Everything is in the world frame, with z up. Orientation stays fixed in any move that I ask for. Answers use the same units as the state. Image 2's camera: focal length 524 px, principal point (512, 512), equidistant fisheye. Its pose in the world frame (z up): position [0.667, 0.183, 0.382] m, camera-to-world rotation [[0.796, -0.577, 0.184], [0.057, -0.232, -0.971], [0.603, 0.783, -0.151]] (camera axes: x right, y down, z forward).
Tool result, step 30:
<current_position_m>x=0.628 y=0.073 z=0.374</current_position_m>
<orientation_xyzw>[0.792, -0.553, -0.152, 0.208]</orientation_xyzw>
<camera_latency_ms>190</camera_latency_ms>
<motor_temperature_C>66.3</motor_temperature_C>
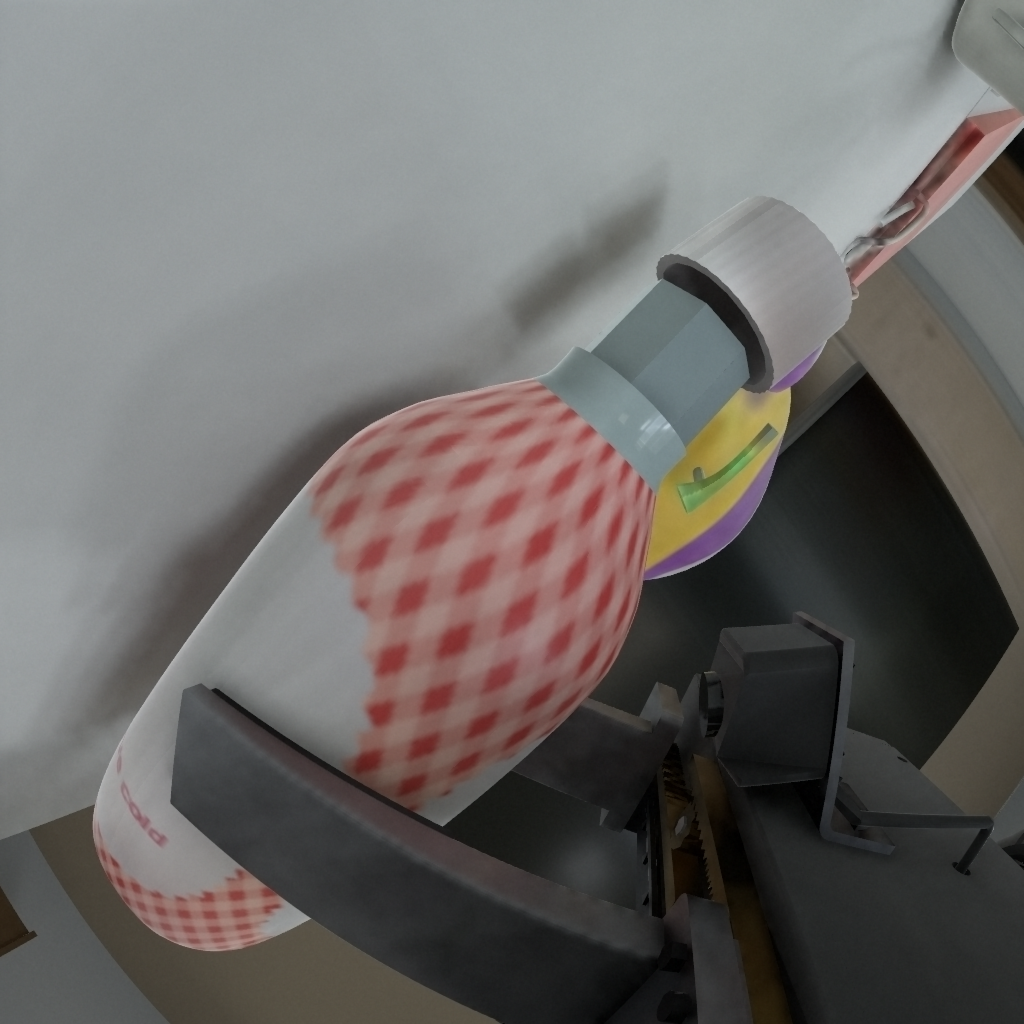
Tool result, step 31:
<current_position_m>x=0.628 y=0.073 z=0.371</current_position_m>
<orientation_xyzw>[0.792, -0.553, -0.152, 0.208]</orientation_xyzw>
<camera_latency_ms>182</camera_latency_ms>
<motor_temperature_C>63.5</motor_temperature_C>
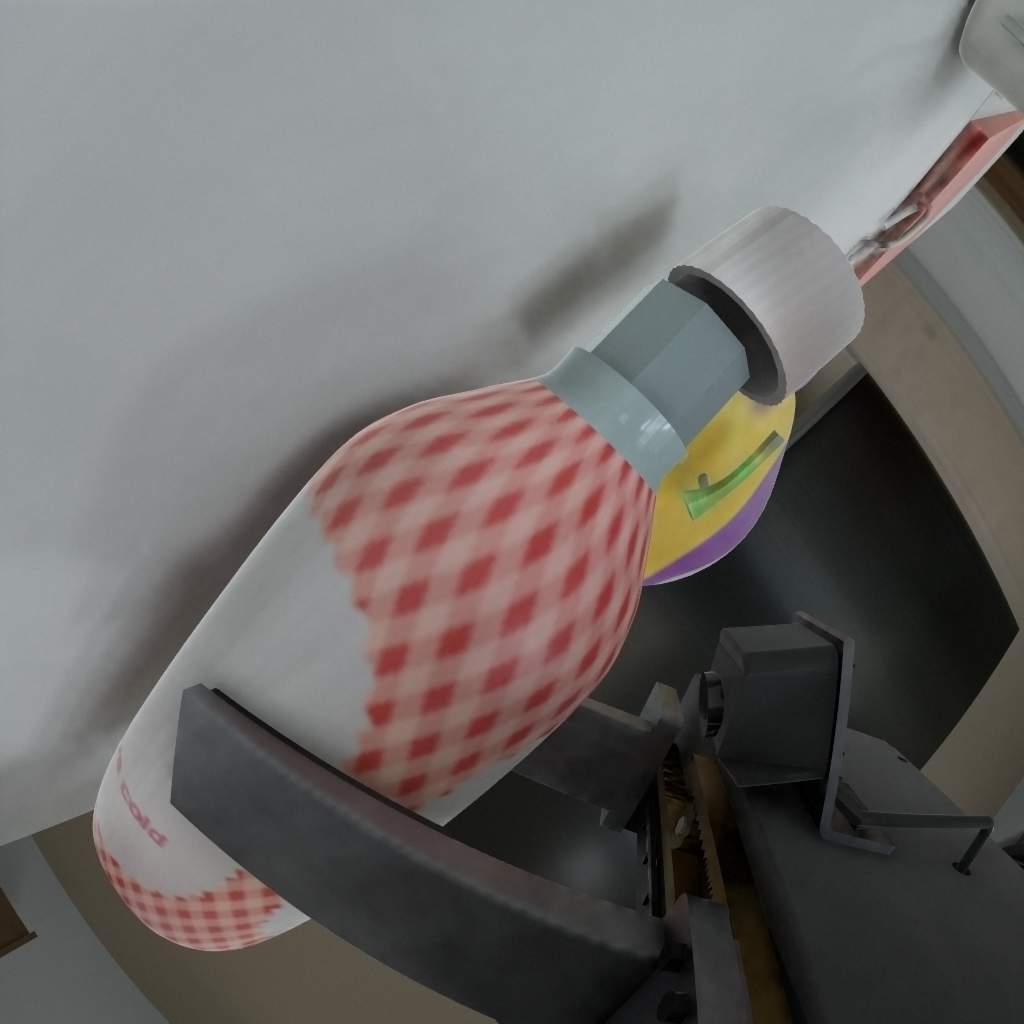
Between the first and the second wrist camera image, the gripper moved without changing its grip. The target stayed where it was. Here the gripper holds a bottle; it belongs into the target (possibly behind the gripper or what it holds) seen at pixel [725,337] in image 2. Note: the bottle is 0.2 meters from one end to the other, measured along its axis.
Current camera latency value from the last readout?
182 ms
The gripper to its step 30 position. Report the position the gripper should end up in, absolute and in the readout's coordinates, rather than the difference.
x=0.628 y=0.073 z=0.374
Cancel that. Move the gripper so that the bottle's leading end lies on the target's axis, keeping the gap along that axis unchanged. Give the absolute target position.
x=0.627 y=0.075 z=0.375
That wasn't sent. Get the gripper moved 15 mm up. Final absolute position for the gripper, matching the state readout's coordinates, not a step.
x=0.628 y=0.073 z=0.386
